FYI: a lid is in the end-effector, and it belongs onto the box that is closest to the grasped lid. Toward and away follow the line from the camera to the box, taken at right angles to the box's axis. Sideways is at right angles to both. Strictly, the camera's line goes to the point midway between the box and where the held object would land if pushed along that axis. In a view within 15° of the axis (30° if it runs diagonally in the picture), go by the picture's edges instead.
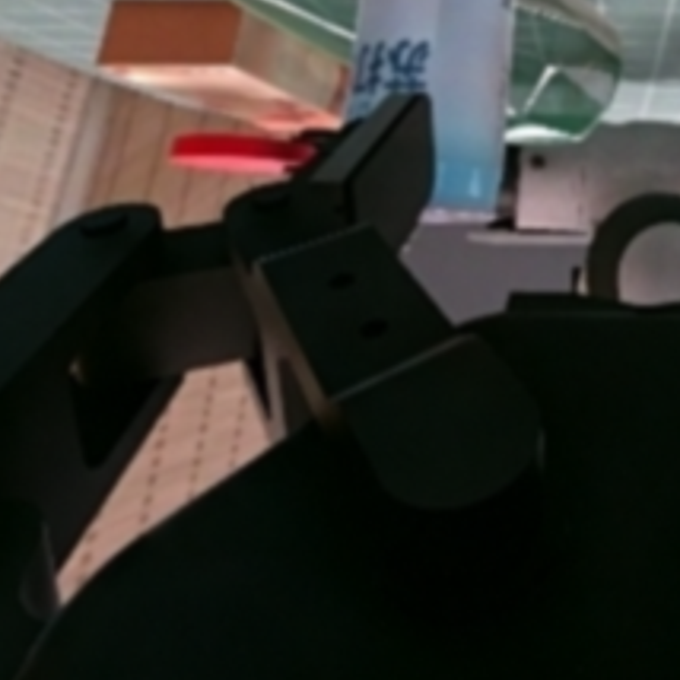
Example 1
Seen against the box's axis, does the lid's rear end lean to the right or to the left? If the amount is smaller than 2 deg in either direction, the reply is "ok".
ok
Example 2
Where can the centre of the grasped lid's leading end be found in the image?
(246, 144)
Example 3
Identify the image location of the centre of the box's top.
(251, 104)
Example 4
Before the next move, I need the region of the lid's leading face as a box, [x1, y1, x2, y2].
[172, 133, 315, 153]
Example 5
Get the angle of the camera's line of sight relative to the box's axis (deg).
80
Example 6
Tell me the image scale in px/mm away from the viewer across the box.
0.2
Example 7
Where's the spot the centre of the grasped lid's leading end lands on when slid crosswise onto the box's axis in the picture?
(243, 143)
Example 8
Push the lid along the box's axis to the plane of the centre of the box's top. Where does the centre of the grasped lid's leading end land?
(254, 106)
